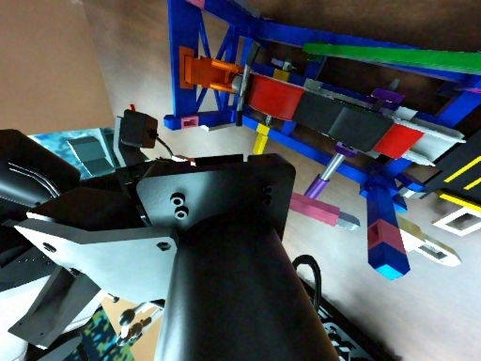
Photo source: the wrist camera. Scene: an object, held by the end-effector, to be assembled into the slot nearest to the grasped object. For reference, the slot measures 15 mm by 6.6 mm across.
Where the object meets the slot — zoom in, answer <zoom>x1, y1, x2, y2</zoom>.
<zoom>290, 170, 400, 280</zoom>
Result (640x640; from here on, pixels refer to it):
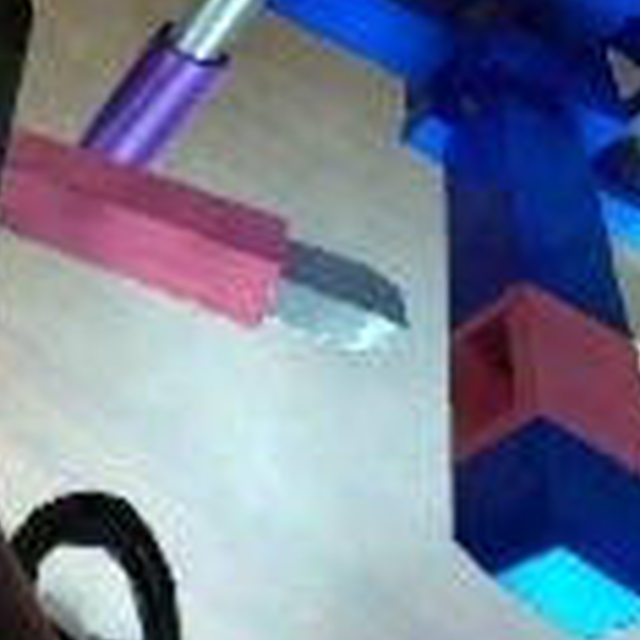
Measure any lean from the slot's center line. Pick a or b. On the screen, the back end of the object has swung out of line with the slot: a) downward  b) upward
a
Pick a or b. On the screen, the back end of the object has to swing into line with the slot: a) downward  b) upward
b
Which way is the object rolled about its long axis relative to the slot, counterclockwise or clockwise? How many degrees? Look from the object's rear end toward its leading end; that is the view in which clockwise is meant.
counterclockwise, 10°
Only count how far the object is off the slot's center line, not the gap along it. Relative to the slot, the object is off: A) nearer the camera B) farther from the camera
B
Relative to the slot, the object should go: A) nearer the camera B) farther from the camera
A
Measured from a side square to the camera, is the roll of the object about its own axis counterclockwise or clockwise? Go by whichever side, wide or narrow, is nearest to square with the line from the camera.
clockwise
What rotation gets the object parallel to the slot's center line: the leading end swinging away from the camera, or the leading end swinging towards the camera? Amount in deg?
away, 6°
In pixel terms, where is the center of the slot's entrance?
(488, 371)
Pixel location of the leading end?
(400, 321)
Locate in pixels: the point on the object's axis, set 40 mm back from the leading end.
(59, 194)
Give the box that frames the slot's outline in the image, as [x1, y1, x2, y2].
[464, 311, 516, 436]
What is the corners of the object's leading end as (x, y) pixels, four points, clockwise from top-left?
(405, 286), (412, 328), (396, 358), (390, 315)
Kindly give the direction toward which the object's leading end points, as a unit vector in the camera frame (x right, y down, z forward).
[0.82, 0.30, -0.49]
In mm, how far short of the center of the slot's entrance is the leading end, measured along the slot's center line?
8.3 mm
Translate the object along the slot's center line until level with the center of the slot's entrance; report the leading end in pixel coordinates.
(476, 367)
